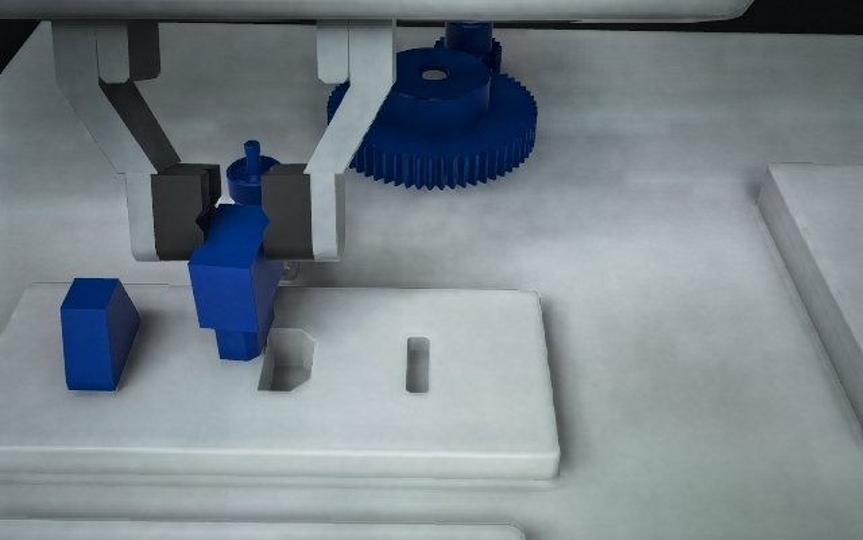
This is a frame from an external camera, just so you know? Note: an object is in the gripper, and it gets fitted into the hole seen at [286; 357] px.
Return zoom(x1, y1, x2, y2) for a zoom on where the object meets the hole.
zoom(140, 210, 370, 440)
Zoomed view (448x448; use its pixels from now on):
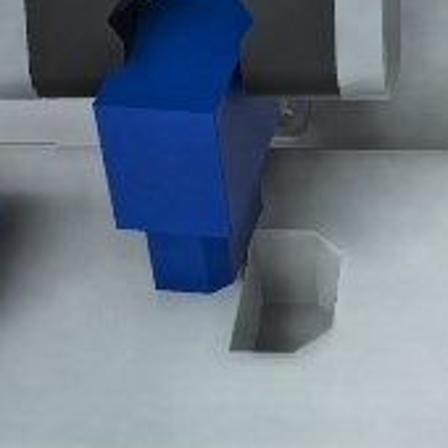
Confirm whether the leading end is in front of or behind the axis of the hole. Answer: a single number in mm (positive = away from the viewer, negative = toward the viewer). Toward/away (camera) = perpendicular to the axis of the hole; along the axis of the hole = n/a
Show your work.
Leading end at (213, 241), hole at (286, 287)
Gap along the axis ≈ 0.4 mm
Pushed straight in, it lands at (213, 244)
Its miss has a component of 51.7 px away from the viewer
Scale that way ≈ 6.22 px/mm
Offset = 51.7 / 6.22 = 8.3 mm
Answer: 8.3
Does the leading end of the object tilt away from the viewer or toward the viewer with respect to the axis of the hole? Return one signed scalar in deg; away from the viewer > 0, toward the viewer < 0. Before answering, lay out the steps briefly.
If it were straight, the object would be seen about 49° from end-on
It's seen about 49° from end-on
Its tail end leans 49 - 49 = 0°
Answer: 0
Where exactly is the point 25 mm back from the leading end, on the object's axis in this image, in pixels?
(184, 56)
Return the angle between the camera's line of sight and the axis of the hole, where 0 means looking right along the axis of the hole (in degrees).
47 degrees
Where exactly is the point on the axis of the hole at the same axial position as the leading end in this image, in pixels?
(285, 284)
